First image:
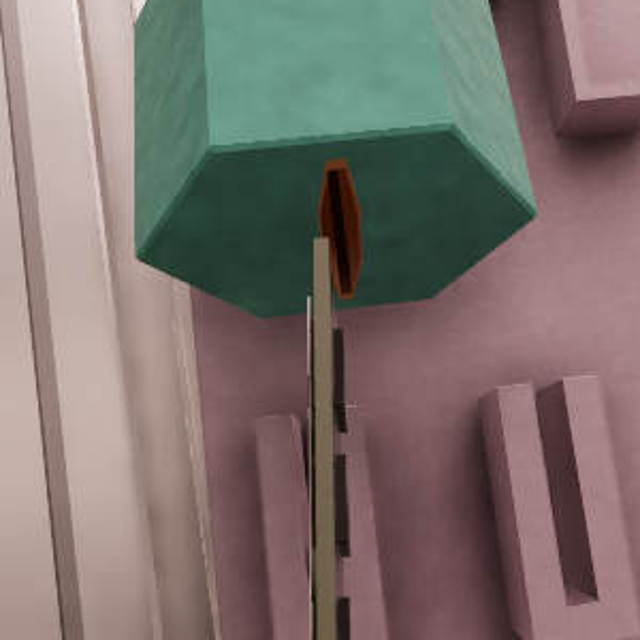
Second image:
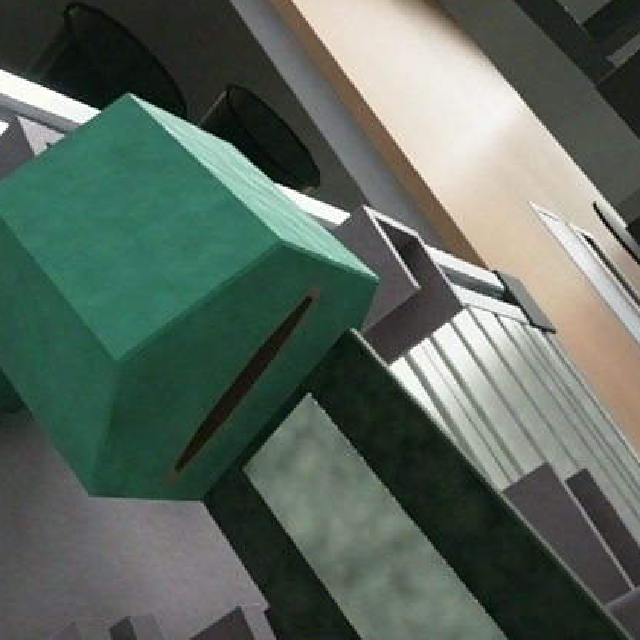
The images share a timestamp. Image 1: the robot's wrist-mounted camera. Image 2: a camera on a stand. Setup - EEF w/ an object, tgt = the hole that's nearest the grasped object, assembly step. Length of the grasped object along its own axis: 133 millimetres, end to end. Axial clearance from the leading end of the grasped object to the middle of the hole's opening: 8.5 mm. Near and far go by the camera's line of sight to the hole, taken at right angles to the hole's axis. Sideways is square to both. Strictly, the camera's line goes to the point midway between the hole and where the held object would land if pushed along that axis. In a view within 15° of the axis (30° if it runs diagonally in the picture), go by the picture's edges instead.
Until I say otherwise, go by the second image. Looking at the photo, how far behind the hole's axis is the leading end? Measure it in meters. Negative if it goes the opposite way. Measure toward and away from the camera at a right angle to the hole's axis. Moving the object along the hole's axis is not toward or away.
-0.0029

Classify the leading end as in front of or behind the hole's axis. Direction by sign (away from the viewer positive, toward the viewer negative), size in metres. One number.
-0.0029

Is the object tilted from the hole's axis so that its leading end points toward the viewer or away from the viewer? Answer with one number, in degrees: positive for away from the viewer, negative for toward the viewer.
4
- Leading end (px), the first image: [328, 296]
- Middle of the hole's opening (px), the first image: [341, 239]
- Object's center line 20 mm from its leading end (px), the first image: [330, 464]
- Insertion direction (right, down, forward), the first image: [-0.15, -0.88, 0.45]
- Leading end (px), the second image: [275, 417]
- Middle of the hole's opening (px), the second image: [240, 387]
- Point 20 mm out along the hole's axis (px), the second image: [331, 490]
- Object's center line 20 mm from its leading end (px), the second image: [363, 532]
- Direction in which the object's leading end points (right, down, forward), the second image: [-0.46, -0.62, 0.63]
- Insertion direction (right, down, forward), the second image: [-0.54, -0.61, 0.58]
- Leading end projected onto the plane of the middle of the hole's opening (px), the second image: [237, 375]
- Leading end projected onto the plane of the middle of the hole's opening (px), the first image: [321, 234]
